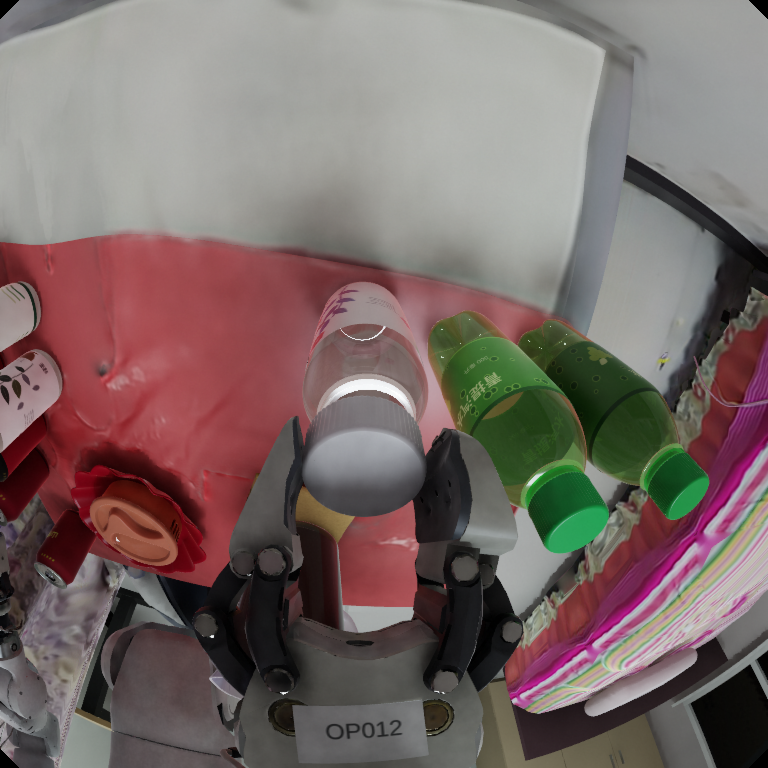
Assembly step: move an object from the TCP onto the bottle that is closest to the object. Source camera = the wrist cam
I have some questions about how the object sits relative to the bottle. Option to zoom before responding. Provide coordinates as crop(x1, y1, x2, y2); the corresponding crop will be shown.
crop(240, 270, 500, 530)
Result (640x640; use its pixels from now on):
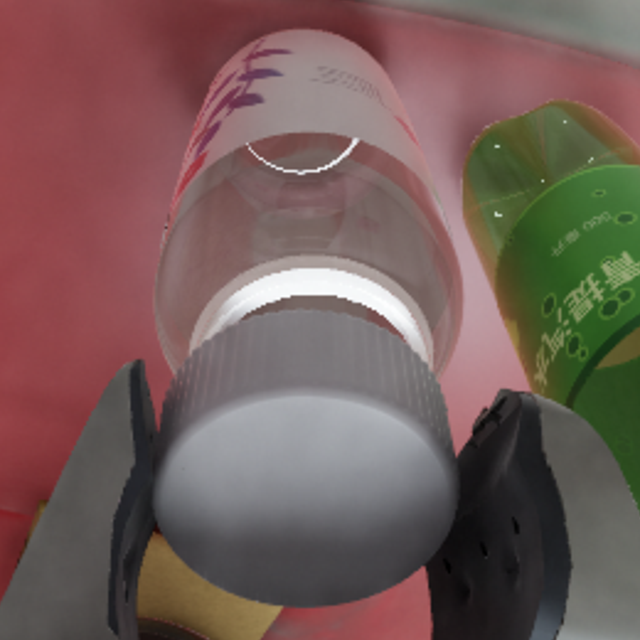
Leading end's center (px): [304, 430]
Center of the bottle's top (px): [312, 386]
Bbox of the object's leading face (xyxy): [162, 307, 447, 531]
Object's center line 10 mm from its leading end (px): [304, 475]
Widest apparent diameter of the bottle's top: 242 px
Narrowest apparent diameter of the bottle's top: 200 px
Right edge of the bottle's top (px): [433, 381]
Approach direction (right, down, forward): [-0.06, -0.46, 0.88]
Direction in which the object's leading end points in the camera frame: [-0.05, -0.48, 0.87]
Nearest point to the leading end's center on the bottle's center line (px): [316, 466]

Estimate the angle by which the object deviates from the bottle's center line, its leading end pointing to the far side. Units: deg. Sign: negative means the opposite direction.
-1

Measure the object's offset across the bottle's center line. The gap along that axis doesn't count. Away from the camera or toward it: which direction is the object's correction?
Away from the camera.
